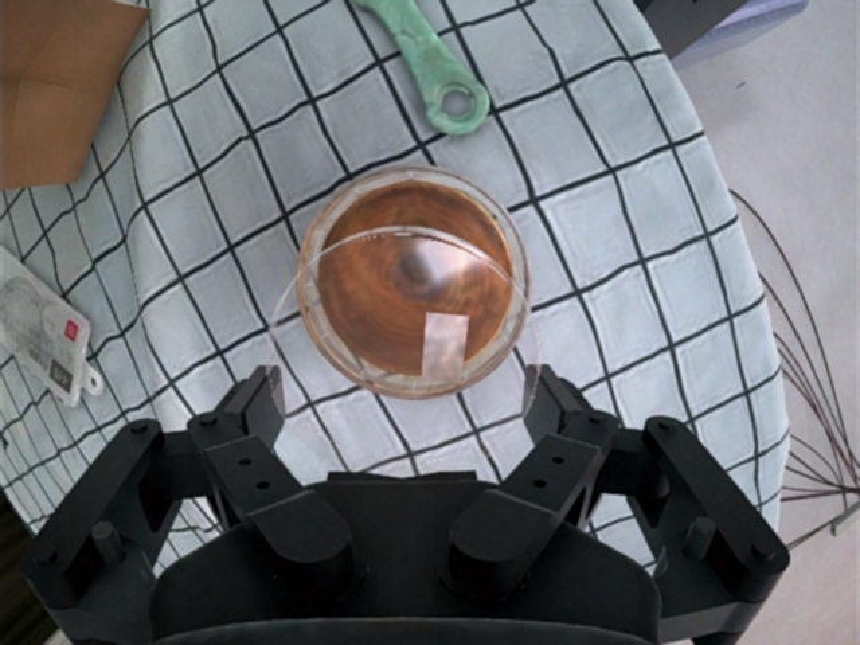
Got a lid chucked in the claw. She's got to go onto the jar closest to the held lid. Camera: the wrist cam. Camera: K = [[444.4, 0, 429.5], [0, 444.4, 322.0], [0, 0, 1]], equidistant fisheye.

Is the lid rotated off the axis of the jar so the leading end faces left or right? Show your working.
Leading end at (403, 358)
10 mm back along its center line: (403, 372)
If it were straight, that would be at (398, 368)
The difference has a component of 4.5 px right
At about 3.25 px/mm, that's 4.5 / 3.25 = 1.4 mm
Its back end leans asin(1.4 / 10) = 8° that way, so its leading end points left
Answer: left
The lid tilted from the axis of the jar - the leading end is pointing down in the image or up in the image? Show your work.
Leading end at (403, 358)
10 mm back along its center line: (403, 372)
If it were straight, that would be at (398, 368)
The difference has a component of 3.5 px down in the image
At about 3.11 px/mm, that's 3.5 / 3.11 = 1.1 mm
Its back end leans asin(1.1 / 10) = 6° that way, so its leading end points up in the image
Answer: up
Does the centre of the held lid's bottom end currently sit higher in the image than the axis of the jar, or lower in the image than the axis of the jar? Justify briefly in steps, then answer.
Leading end at (403, 358), jar at (409, 286)
Gap along the axis ≈ 11.8 mm
Pushed straight on, it lands at (408, 348)
Its miss has a component of 62.0 px down in the image
Scale that way ≈ 2.84 px/mm
Offset = 62.0 / 2.84 = 21.8 mm
Answer: lower
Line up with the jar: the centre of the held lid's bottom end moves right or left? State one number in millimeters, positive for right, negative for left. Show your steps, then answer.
Leading end at (403, 358), jar at (409, 286)
Gap along the axis ≈ 11.8 mm
Pushed straight on, it lands at (408, 348)
Its miss has a component of 2.0 px left
Scale that way ≈ 2.88 px/mm
Offset = 2.0 / 2.88 = 0.7 mm
Answer: 0.7
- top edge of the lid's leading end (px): (401, 225)
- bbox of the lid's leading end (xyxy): [274, 226, 532, 463]
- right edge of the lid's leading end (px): (532, 354)
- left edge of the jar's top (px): (294, 286)
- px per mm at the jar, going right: 2.9
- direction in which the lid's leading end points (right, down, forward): [-0.05, -0.33, 0.94]
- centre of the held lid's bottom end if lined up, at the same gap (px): (404, 292)
